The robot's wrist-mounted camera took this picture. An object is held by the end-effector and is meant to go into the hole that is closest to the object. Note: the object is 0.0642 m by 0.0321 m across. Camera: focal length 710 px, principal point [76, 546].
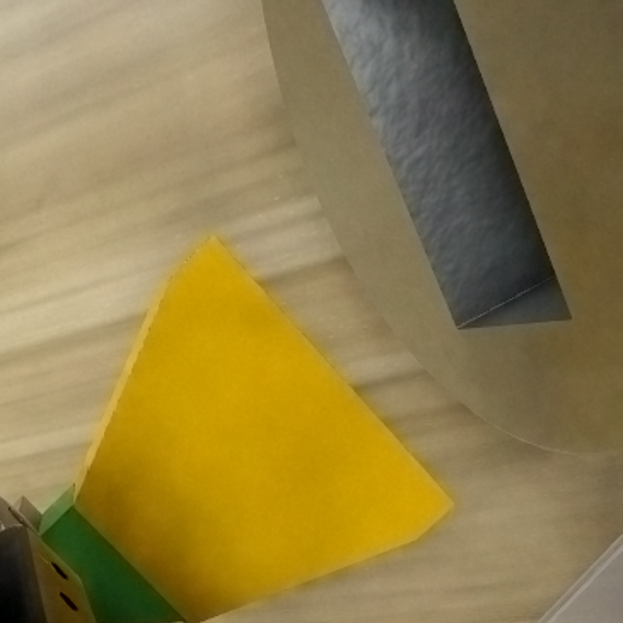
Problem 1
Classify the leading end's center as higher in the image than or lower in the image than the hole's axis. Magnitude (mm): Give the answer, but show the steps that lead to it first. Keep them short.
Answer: Leading end at [310, 375], hole at [428, 126]
Gap along the axis ≈ 24.6 mm
Pushed straight in, it lands at [431, 310]
Its miss has a component of 161.3 px toward the bottom of the picture
Scale that way ≈ 6.02 px/mm
Offset = 161.3 / 6.02 = 26.8 mm
Final answer: 26.8 mm lower
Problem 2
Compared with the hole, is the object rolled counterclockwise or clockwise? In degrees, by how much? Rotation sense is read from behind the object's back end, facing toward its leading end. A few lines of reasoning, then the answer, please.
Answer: Across its leading end, its midline runs from [197, 250] to [416, 491]
Matched to the hole, that would run from [198, 250] to [415, 491]
So it's rolled about 1° counterclockwise
Final answer: 1 deg counterclockwise
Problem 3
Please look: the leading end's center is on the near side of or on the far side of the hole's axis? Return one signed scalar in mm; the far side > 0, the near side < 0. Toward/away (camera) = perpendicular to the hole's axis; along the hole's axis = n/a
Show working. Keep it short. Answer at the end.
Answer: Leading end at [310, 375], hole at [428, 126]
Gap along the axis ≈ 24.6 mm
Pushed straight in, it lands at [431, 310]
Its miss has a component of 70.5 px to the far side
Scale that way ≈ 2.85 px/mm
Offset = 70.5 / 2.85 = 24.7 mm
Final answer: 24.7
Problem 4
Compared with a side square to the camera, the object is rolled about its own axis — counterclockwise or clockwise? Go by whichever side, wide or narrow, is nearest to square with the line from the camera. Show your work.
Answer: Across its leading end, its midline runs from [197, 250] to [416, 491]
Square to the camera, that would run from [195, 259] to [429, 494]
So it's rolled about 12° clockwise
Final answer: Clockwise
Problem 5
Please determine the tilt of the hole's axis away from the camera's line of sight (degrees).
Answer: 64
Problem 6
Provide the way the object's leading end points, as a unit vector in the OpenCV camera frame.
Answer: [0.71, -0.69, -0.16]
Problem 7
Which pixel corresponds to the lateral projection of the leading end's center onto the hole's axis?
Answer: [276, 214]
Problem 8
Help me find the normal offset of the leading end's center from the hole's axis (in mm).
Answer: 36.5
